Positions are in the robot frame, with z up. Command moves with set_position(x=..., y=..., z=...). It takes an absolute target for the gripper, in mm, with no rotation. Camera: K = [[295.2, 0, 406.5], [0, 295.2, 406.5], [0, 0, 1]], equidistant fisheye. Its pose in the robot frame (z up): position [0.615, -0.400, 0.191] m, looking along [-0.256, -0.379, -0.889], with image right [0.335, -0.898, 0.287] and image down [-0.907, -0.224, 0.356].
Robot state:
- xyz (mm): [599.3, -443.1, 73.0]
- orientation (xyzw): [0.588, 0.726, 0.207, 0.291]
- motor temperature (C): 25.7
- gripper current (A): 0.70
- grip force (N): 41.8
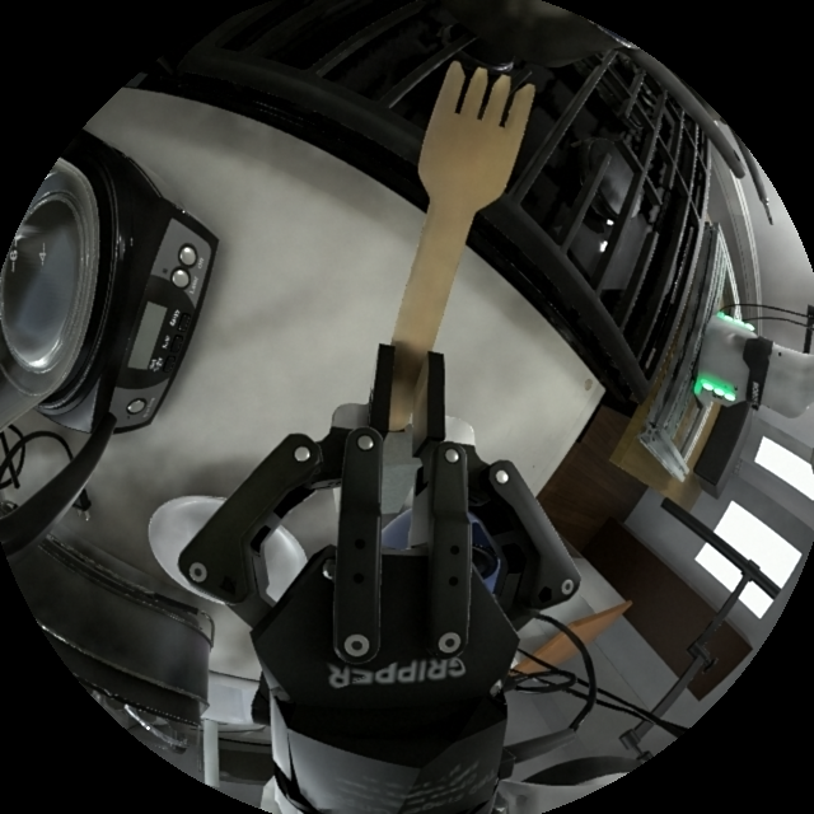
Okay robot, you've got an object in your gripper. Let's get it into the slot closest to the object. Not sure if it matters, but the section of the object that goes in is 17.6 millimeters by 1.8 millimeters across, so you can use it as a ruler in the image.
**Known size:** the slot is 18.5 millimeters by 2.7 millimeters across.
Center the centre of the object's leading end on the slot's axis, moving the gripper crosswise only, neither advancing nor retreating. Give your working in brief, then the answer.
Now at [599.3, -443.1, 73.0]
Move by [-0.1, 0.0, 0.1]
x: 599.3 - 0.1 = 599.2
y: -443.1 + 0.0 = -443.1
z: 73.0 + 0.1 = 73.1
So: set_position(x=599.2, y=-443.1, z=73.1)
